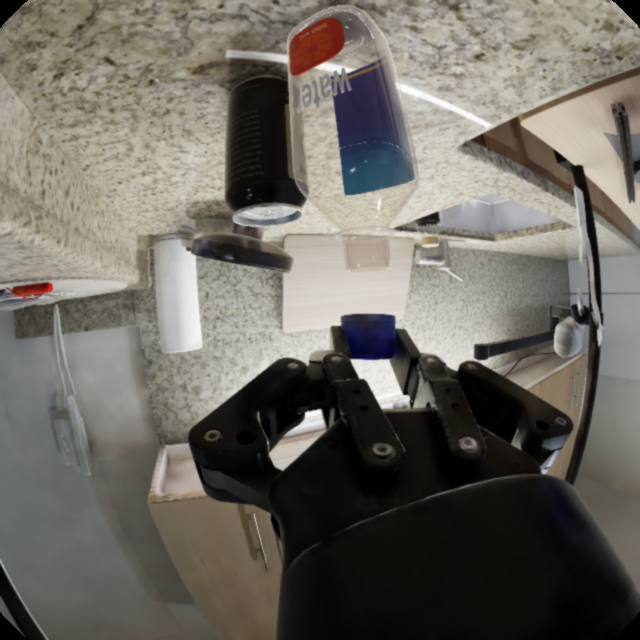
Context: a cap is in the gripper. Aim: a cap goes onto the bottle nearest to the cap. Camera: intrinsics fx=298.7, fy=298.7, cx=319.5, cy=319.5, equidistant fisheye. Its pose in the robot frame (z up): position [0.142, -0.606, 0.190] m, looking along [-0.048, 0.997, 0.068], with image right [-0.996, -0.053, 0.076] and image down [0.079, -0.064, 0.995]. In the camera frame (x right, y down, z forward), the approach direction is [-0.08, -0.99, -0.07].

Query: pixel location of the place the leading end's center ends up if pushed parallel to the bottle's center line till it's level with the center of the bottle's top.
(364, 271)
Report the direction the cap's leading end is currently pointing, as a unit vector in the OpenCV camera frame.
[0.01, -1.00, 0.10]
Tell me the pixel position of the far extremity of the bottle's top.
(368, 271)
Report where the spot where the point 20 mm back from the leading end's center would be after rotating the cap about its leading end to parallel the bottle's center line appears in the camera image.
(370, 352)
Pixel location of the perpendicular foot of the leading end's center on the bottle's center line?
(371, 317)
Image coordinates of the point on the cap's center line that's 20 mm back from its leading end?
(367, 352)
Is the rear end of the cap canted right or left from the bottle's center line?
Left
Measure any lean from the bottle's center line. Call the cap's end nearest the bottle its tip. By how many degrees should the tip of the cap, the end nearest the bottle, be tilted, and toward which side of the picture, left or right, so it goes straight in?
4° to the left
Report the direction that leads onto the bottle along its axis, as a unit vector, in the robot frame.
[0.00, 0.00, -1.00]
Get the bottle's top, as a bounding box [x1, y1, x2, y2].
[344, 267, 392, 272]
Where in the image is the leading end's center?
(368, 316)
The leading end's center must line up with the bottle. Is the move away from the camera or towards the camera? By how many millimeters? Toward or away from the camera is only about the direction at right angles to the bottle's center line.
Unclear from this view: somewhere between 23.0 mm towards and 2.0 mm away. A closer look or another angle would help.
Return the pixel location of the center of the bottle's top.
(368, 269)
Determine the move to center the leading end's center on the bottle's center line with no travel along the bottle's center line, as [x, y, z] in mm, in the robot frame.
[-0.3, -8.4, 0.0]
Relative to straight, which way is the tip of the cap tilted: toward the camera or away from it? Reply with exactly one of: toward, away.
away
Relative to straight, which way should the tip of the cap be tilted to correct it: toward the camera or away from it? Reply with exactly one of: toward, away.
toward
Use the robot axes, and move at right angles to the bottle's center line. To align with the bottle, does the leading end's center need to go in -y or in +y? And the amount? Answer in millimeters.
Can't tell exactly from this view: somewhere between 17.0 mm -y and 7.0 mm -y. I'd look again from closer, or from another side.
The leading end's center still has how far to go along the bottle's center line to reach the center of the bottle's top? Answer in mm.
25.1 mm
